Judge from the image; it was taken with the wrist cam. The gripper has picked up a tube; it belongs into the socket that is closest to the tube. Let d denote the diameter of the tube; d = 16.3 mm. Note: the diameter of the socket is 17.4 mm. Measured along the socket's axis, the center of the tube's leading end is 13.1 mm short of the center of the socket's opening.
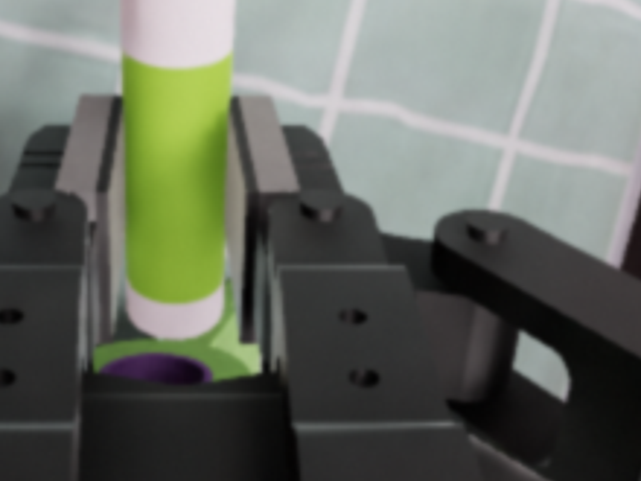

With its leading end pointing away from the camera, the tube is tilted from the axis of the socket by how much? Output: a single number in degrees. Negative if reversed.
20
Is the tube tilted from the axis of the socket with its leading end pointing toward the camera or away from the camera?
away
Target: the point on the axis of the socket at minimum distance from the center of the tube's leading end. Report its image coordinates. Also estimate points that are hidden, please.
[155, 306]
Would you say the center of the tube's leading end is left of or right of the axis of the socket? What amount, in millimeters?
right, 3.4 mm
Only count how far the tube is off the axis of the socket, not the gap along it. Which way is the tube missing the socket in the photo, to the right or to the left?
It's missing it to the right.
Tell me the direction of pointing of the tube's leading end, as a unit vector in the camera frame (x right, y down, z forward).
[-0.01, 0.90, 0.44]
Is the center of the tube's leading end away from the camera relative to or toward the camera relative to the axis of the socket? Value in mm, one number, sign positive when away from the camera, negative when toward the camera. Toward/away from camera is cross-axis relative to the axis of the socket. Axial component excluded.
-1.8
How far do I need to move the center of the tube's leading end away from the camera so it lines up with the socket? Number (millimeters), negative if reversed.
1.8
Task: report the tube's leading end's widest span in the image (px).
95 px
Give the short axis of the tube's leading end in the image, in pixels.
62 px
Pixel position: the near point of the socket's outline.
[154, 396]
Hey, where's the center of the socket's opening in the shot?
[155, 375]
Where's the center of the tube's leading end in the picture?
[174, 310]
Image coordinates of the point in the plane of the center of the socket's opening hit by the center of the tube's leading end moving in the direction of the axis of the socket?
[174, 379]
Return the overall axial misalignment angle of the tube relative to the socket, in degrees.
20°
